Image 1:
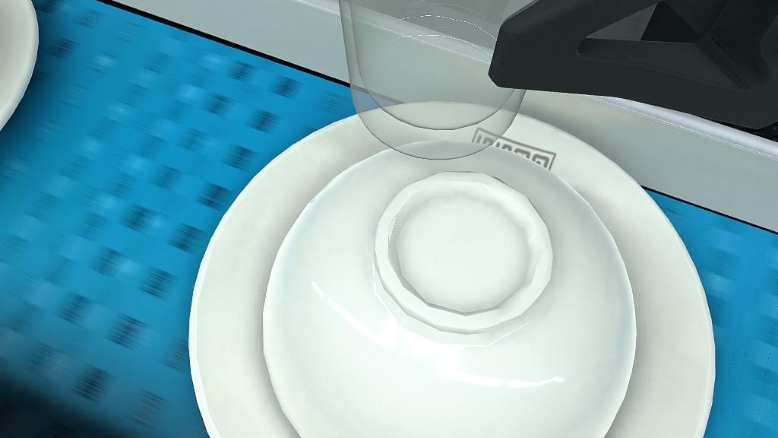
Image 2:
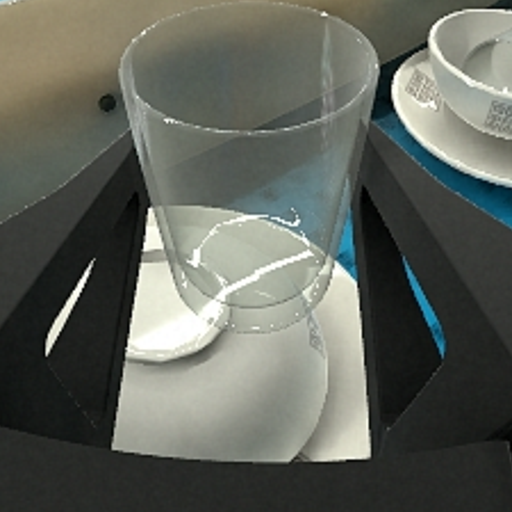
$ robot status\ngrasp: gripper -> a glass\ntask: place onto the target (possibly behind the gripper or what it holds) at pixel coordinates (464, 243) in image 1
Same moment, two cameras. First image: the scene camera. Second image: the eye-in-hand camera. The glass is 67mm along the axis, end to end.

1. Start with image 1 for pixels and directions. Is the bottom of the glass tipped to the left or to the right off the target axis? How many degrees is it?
0 deg
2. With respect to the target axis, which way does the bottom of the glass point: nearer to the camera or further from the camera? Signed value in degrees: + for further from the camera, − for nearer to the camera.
+1
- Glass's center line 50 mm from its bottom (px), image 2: (250, 125)
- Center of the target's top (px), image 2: (156, 297)
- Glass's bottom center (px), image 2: (252, 273)
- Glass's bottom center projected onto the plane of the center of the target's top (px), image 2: (251, 318)
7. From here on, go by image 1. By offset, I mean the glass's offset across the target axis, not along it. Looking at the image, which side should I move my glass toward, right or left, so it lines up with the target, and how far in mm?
Right, 13 mm
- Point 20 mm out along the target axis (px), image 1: (474, 203)
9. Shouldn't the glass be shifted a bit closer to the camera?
Yes
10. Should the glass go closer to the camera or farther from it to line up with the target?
Closer
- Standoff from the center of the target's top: 24 mm
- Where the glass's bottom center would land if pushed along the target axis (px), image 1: (428, 151)
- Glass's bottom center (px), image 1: (434, 96)
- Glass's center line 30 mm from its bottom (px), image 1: (446, 2)
